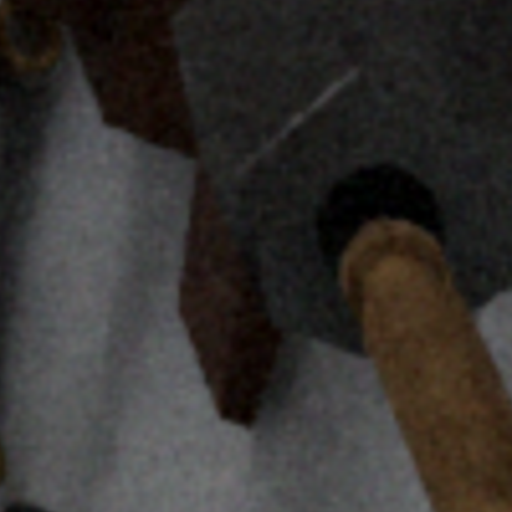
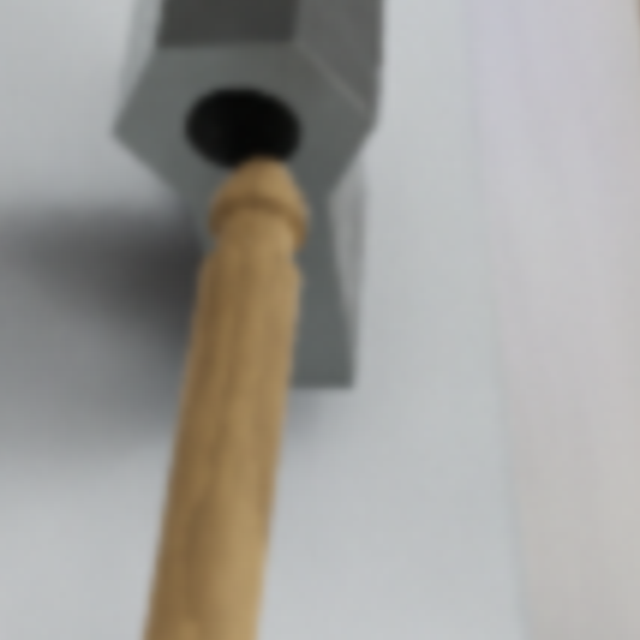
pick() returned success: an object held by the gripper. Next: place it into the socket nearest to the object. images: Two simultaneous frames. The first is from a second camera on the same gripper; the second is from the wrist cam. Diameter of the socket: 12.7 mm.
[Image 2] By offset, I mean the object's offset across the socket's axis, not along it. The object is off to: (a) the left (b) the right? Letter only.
b
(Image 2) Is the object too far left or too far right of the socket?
right
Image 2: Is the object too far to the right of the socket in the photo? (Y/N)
Y
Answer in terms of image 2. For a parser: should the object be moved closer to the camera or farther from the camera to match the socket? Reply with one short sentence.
It should be moved farther from the camera.
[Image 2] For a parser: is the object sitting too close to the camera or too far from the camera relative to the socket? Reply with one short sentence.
It is too close to the camera.
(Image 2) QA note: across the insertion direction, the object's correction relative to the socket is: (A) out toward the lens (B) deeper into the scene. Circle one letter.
B
